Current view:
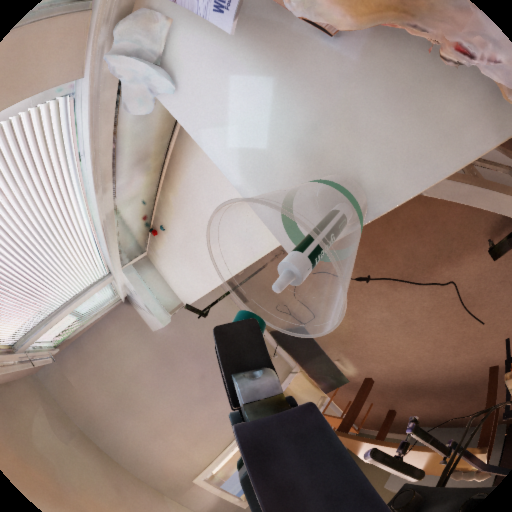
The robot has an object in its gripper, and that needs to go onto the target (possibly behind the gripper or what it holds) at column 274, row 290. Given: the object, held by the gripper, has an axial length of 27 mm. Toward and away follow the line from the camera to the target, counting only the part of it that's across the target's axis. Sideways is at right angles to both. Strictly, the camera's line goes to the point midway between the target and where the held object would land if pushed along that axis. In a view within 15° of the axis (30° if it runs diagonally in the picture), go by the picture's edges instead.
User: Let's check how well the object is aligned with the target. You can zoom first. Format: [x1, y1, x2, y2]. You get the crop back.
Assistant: [200, 270, 300, 370]
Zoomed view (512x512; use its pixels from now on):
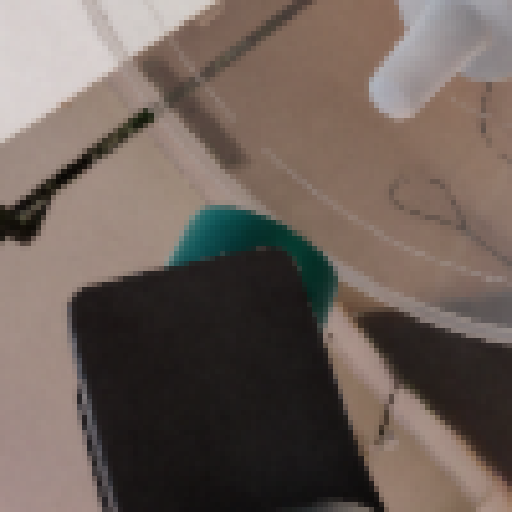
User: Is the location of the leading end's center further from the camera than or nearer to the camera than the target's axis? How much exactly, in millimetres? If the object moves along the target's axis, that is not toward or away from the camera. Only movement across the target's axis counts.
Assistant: 7.0 mm further
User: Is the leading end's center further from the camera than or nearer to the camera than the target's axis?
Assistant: further
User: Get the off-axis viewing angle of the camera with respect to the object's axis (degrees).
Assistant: 65
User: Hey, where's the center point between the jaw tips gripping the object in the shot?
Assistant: (176, 331)
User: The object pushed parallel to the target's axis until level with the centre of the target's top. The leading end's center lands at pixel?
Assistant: (369, 139)
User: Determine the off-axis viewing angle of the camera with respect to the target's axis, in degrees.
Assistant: 57
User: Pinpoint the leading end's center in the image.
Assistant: (265, 251)
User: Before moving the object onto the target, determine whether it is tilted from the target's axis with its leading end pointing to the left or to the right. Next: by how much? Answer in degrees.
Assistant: 18 deg left
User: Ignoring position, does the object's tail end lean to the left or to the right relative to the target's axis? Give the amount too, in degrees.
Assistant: 18 deg right
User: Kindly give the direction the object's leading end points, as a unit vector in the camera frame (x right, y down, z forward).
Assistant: [0.35, -0.69, 0.63]
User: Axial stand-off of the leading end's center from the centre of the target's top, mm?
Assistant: 18.8 mm
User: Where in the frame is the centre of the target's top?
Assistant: (382, 106)
